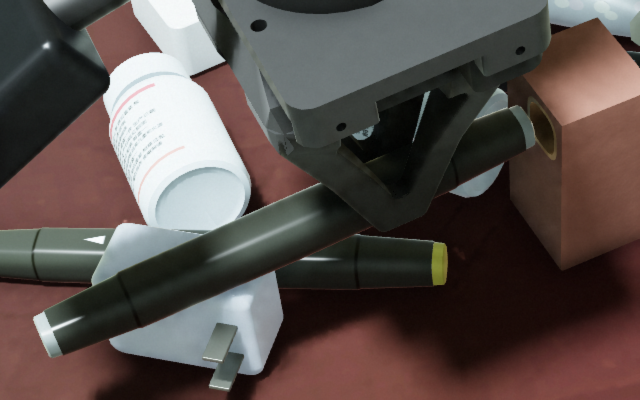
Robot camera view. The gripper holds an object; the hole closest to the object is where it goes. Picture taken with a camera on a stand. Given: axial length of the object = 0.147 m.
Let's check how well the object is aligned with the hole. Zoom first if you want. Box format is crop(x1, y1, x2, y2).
crop(440, 30, 590, 180)
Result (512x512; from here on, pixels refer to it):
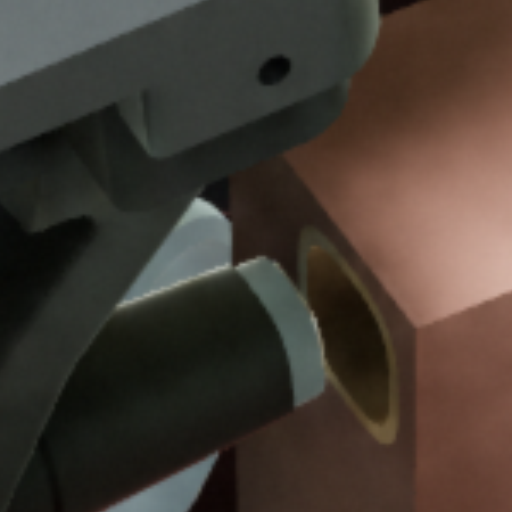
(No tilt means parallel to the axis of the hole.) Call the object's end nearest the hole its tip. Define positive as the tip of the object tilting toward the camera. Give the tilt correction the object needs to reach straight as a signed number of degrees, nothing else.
-4
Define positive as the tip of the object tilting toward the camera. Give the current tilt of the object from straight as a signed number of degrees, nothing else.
4
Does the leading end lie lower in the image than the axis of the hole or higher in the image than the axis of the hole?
Higher
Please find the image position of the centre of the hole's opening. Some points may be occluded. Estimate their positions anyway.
(347, 335)
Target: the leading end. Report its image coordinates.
(297, 322)
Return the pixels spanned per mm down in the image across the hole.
12.2
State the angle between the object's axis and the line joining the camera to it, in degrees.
75 deg
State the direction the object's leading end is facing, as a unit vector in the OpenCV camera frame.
[0.91, -0.40, 0.14]
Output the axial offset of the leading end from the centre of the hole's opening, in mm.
3 mm
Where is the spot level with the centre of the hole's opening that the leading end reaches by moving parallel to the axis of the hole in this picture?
(329, 310)
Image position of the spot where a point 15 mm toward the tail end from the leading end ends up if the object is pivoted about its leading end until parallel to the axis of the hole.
(135, 387)
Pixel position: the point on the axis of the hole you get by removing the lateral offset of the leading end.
(315, 348)
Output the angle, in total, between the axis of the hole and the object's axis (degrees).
4 deg
